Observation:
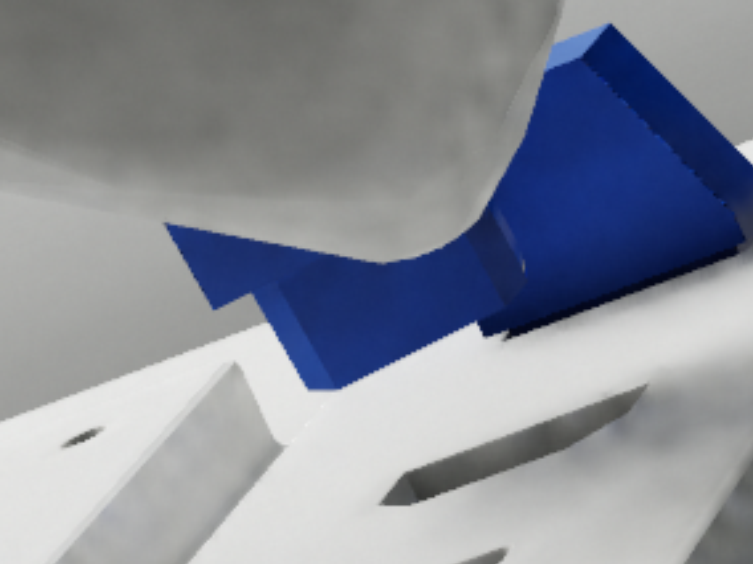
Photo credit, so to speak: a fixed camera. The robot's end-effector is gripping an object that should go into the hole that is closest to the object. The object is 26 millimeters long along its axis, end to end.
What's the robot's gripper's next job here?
Tilt the object's top 4° right and 15° to the far side, pivoting on its lower end. Shift the object 2.4 mm right and 6.8 mm to the near side. Then guide it straight in.
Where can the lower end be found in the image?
(415, 323)
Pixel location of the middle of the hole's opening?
(511, 448)
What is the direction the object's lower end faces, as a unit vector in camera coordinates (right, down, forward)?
[0.42, 0.81, 0.41]
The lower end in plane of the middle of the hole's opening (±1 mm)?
no
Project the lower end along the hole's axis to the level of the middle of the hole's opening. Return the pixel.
(470, 444)
